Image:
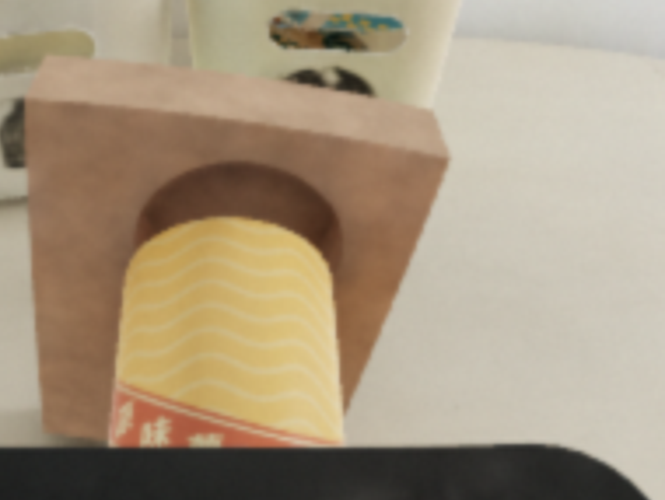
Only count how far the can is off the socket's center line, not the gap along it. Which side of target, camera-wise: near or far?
Far.
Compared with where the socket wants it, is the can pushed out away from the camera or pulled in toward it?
Pushed out
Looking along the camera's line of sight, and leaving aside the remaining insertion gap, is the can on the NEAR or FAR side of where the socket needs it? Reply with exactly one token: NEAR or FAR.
FAR
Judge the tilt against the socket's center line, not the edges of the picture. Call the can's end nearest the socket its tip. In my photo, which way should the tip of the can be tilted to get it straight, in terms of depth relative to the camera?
Away from the camera
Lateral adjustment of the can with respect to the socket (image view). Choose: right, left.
Right
